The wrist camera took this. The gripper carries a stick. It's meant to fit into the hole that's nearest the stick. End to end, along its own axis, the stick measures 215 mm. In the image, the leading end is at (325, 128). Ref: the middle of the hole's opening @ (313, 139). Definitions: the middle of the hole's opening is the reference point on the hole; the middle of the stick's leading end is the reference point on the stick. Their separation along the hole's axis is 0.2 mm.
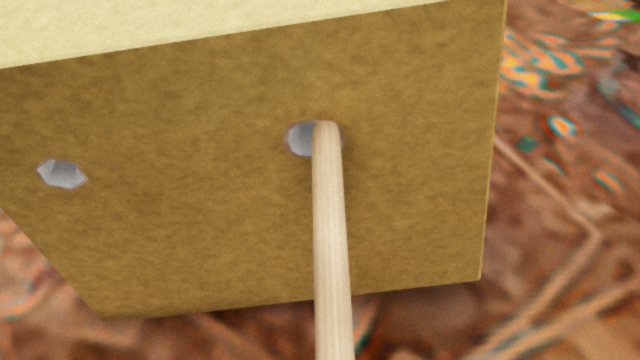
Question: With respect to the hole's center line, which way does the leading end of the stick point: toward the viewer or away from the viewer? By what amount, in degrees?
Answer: 0°
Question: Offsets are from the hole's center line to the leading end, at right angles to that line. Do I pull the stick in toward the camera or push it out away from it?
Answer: Push it out away from the camera, 3.0 mm.
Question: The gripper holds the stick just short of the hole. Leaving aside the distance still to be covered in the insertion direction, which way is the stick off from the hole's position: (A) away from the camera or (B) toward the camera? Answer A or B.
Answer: B
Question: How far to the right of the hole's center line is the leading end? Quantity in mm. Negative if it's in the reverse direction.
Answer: 2.3
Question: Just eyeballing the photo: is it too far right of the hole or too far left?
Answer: It's too far right.
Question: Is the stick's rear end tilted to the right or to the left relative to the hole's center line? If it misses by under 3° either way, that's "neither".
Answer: neither
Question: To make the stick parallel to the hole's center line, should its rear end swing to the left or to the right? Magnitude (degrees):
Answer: 1° right
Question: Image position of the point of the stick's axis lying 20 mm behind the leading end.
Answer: (329, 214)
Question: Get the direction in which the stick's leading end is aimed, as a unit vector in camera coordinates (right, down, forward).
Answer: [-0.02, -0.75, 0.66]
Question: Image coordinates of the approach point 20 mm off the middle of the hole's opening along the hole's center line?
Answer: (318, 226)
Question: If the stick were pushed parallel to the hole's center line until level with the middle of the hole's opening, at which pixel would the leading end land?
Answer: (325, 127)
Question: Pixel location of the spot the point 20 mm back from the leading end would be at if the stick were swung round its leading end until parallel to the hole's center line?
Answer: (331, 215)
